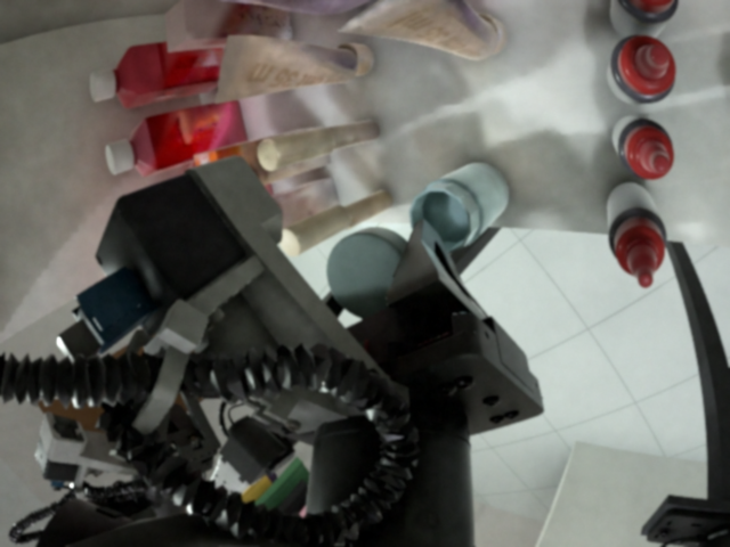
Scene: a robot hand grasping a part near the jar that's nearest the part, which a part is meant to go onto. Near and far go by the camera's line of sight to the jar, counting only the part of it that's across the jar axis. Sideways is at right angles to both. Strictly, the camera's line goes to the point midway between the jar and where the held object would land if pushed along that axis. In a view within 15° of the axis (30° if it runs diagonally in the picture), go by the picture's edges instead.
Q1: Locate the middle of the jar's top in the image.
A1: (438, 221)
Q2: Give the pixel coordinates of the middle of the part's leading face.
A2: (379, 268)
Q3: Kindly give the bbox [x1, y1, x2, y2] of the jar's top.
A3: [409, 188, 471, 253]
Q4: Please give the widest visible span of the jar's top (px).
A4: 69 px
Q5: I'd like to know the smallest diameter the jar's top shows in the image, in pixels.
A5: 58 px
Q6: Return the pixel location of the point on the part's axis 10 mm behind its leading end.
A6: (371, 275)
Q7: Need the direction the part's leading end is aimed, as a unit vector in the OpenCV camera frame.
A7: [0.41, -0.30, 0.86]
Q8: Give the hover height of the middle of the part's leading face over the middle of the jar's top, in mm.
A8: 34.3 mm
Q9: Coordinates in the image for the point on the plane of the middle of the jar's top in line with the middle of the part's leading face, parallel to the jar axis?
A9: (414, 243)
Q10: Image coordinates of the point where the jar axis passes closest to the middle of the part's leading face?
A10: (405, 245)
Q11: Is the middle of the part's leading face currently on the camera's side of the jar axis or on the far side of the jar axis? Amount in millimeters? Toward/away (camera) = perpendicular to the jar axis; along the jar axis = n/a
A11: far side, 21.5 mm
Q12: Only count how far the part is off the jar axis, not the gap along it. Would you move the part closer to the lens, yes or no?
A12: Yes
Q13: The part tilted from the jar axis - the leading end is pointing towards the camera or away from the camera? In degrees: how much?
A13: away, 16°
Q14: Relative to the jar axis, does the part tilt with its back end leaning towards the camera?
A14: yes
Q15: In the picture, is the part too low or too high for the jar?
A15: It's too low in the picture.
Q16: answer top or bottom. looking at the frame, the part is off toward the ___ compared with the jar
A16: bottom
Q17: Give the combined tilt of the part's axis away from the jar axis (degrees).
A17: 16°
